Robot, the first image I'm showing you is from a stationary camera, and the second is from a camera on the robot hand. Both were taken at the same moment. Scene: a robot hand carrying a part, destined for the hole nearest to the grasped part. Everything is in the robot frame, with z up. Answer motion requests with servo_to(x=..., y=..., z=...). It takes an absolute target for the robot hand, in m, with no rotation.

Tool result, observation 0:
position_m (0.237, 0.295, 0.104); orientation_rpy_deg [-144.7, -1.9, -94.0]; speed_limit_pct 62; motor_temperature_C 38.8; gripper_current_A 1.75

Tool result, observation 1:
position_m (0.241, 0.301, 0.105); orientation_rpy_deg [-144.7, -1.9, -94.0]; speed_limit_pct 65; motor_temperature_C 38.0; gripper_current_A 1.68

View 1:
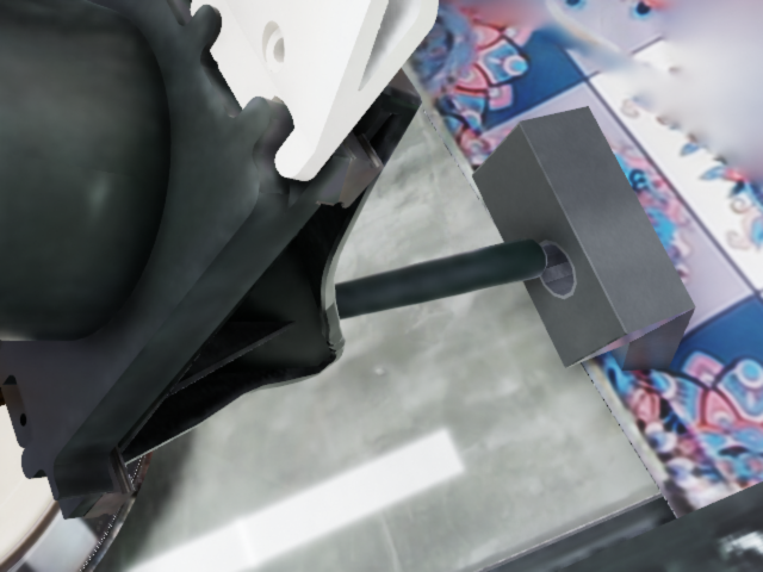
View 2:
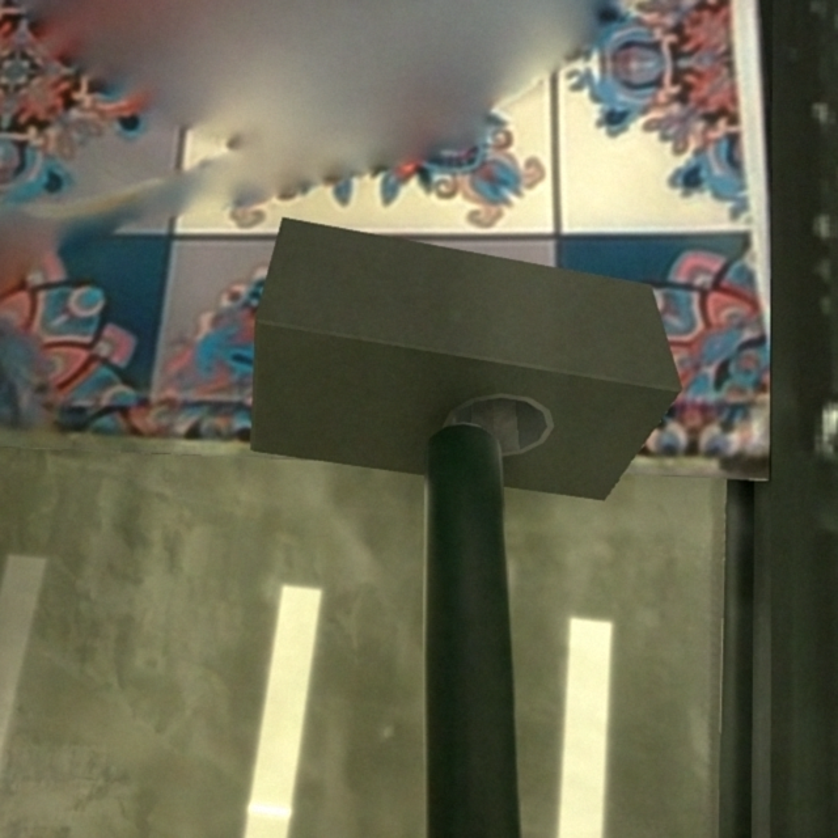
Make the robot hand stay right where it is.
servo_to(x=0.241, y=0.301, z=0.105)
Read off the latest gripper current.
1.68 A
